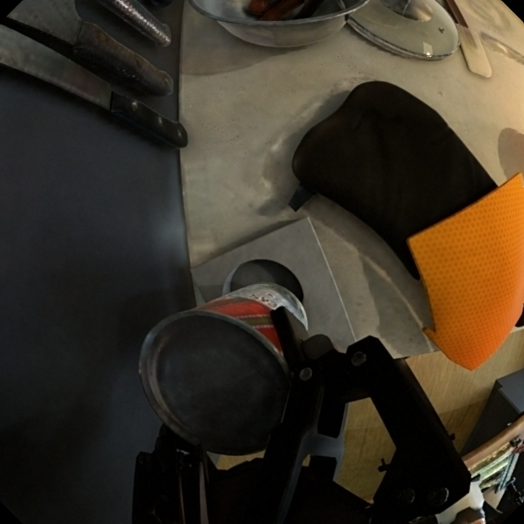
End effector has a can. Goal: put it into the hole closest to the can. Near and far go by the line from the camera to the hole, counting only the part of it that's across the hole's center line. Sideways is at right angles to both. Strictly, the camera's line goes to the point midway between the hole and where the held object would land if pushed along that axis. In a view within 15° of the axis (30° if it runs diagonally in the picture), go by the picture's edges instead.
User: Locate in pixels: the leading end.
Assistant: [263, 325]

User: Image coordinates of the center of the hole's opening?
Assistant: [262, 300]

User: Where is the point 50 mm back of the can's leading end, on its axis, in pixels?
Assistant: [247, 346]

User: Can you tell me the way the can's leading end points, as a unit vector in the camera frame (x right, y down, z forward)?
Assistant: [0.21, -0.02, 0.98]

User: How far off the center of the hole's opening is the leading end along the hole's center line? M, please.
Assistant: Unclear at this size: roughly 0.0020 to 0.0250 m. A closer look would help.

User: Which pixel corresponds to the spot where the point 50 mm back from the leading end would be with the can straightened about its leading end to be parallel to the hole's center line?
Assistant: [251, 356]

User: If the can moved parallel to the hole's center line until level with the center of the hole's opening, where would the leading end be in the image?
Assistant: [266, 316]

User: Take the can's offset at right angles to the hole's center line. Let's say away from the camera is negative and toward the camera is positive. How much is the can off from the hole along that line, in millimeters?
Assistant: -12.8 mm

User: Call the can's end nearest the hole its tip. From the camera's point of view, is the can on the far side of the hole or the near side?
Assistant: The far side

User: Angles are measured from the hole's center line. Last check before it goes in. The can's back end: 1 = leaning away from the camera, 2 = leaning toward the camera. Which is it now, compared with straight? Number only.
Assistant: 2

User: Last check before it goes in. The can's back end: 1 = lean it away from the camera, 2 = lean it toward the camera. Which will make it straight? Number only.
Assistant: 1

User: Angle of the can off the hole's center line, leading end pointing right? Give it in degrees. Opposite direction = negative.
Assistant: +6
